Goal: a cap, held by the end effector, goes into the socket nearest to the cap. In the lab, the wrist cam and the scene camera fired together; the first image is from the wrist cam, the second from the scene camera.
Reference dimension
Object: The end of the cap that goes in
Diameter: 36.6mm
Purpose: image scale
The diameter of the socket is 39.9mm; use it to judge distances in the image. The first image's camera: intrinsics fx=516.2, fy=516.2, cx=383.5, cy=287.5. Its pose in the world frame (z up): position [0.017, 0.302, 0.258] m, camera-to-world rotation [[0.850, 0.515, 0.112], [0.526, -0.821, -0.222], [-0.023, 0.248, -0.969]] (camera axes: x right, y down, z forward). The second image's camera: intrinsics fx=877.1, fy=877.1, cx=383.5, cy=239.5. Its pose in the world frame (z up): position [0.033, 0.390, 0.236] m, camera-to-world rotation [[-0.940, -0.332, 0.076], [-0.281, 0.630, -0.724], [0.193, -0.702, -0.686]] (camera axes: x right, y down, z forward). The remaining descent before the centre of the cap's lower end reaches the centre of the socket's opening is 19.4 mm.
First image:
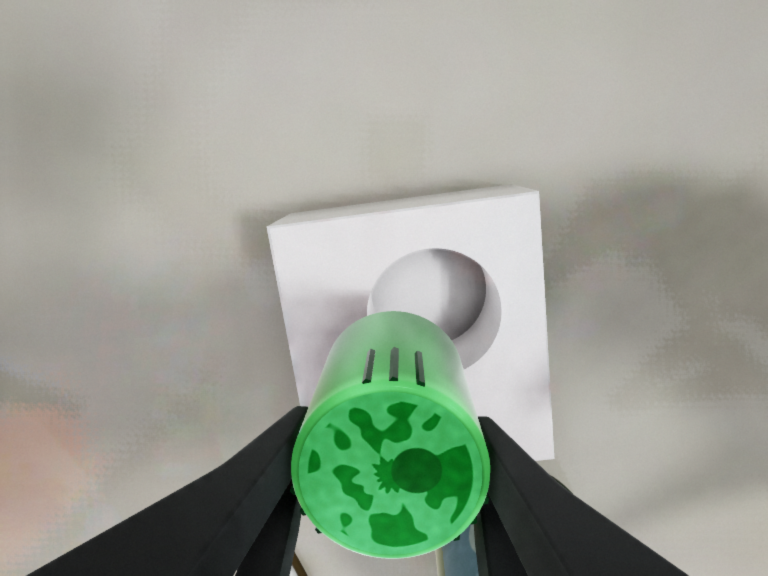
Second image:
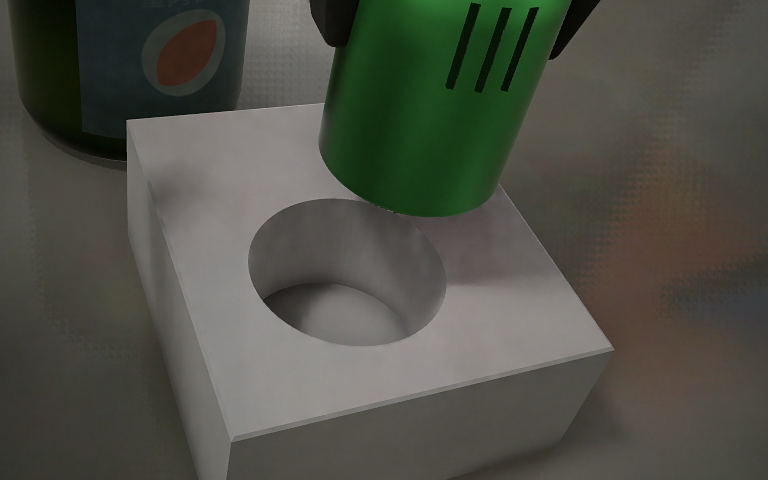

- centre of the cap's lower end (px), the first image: (393, 376)
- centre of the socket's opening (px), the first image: (434, 314)
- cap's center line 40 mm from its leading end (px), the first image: (390, 460)
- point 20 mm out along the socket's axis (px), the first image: (439, 337)
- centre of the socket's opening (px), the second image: (349, 266)
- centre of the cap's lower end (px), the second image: (409, 153)
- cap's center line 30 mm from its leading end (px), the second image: (448, 21)
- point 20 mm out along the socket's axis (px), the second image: (367, 192)
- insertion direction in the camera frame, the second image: [-0.19, 0.70, 0.69]
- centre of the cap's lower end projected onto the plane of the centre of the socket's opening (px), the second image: (390, 224)
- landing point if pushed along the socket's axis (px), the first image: (394, 349)
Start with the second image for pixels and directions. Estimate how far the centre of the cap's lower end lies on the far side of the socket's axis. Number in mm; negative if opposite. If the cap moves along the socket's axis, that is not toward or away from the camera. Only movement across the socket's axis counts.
15.2
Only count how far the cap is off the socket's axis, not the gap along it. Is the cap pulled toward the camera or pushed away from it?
pushed
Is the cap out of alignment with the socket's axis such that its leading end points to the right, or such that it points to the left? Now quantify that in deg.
left, 1°
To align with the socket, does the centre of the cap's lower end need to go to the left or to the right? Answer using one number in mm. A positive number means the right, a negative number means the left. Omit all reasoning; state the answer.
-6.0
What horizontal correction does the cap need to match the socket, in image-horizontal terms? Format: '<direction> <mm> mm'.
left 6.0 mm
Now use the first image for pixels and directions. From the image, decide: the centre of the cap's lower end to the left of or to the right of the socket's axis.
left
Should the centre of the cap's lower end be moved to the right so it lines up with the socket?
yes
